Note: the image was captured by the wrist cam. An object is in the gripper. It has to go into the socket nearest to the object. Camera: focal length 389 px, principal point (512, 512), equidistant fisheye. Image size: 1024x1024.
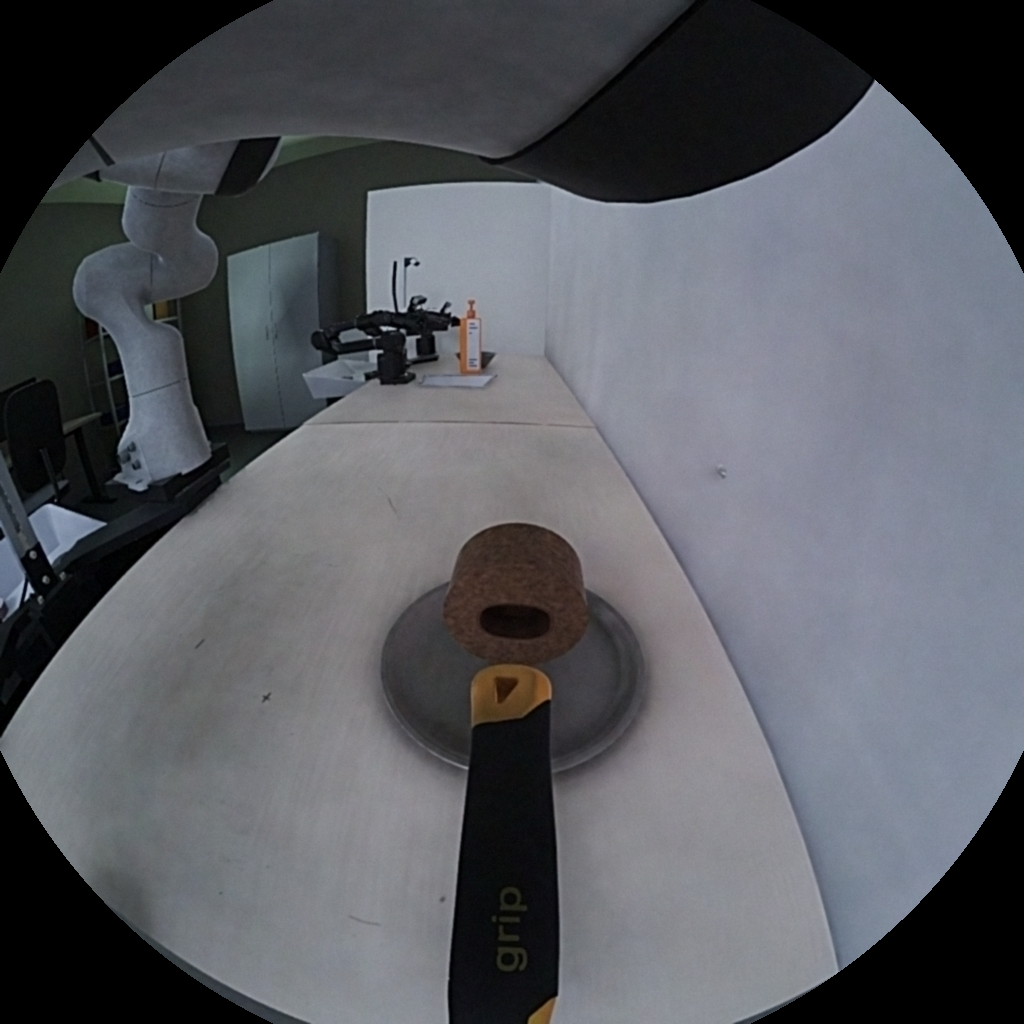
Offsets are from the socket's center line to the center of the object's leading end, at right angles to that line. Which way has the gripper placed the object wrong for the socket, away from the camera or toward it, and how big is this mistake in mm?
Toward the camera, 7.7 mm.

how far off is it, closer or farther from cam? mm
closer, 7.7 mm

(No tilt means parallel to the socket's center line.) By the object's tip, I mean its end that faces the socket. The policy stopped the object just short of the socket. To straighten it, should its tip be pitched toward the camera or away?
Its tip should be pitched toward the camera.
